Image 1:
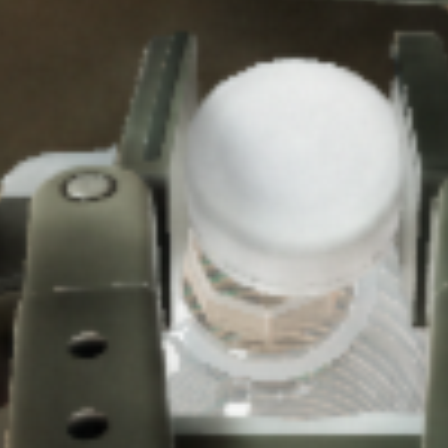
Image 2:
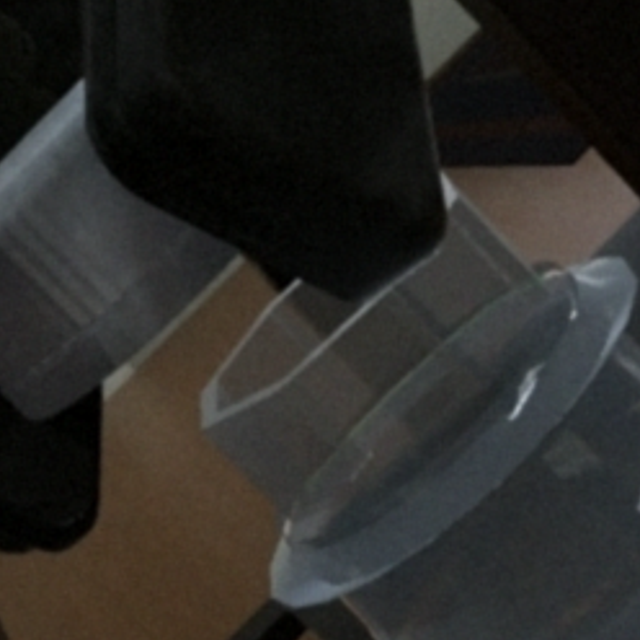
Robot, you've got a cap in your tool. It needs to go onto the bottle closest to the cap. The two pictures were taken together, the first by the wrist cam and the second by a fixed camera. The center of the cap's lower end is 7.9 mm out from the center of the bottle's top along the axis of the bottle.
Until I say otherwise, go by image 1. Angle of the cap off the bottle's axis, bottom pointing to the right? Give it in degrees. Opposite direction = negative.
-1
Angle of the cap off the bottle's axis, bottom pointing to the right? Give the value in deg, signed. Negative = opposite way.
-1
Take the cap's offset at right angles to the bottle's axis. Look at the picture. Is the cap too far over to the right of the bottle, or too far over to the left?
right
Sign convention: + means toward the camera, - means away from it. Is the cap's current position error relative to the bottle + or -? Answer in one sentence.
The error is -.
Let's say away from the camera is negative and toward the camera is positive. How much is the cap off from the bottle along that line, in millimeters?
-2 mm
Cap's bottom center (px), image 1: [295, 197]
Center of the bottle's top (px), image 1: [264, 238]
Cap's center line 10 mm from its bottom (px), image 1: [296, 158]
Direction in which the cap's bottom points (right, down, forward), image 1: [-0.01, 0.53, 0.85]
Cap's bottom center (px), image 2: [185, 259]
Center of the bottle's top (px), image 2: [323, 297]
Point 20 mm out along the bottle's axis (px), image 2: [107, 72]
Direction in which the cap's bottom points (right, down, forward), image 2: [0.71, 0.69, 0.12]
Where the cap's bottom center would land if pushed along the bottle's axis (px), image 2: [270, 347]
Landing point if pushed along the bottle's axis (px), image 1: [295, 224]
